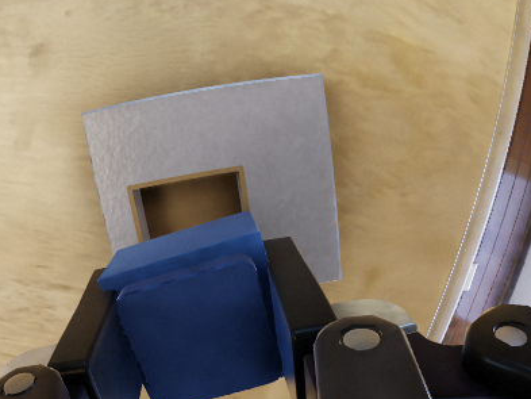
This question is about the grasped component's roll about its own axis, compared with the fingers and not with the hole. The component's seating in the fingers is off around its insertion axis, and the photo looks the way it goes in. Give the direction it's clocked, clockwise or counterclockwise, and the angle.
counterclockwise, 6.9°

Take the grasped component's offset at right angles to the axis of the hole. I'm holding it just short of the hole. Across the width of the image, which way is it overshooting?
To the right.

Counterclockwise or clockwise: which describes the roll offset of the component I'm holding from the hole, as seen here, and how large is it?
Counterclockwise, 7.2°.

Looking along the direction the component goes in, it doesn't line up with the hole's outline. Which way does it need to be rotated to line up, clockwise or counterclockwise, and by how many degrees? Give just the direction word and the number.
clockwise 7.2

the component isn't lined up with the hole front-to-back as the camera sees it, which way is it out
back, away from the camera

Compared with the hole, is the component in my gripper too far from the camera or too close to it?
It's too far from the camera.
